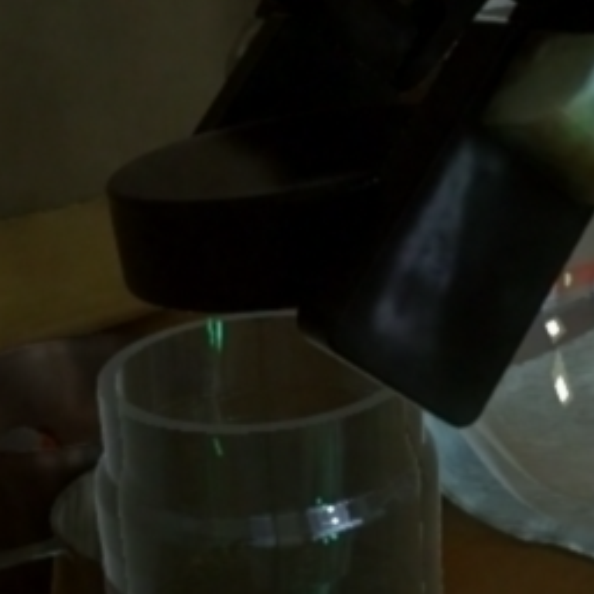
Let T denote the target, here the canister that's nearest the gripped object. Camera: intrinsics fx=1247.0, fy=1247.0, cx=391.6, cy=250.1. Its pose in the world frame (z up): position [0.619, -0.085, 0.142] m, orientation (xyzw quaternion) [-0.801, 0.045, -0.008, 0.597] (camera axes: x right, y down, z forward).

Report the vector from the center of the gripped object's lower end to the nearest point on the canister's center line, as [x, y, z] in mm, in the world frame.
[-6.9, -1.7, 0.0]
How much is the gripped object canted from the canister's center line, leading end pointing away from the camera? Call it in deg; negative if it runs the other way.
0
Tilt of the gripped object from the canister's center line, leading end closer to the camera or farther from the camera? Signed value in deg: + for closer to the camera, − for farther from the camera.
0
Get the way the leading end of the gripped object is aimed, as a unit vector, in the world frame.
[0.11, 0.00, -0.99]
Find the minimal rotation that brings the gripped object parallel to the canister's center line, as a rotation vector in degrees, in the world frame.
[0, 6, 0]
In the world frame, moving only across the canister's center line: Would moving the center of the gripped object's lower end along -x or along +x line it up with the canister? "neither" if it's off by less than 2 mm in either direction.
-x
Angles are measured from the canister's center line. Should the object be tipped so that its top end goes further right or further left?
right
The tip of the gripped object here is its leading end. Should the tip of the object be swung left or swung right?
It should be swung left.
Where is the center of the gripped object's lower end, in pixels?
(311, 245)
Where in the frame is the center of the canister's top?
(261, 364)
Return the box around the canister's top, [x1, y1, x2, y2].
[96, 310, 422, 433]
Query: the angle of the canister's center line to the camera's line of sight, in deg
68
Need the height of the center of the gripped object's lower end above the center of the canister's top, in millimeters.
13.9
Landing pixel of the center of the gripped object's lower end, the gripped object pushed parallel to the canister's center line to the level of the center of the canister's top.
(318, 355)
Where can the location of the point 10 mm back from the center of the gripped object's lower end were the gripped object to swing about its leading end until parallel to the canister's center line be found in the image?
(306, 162)
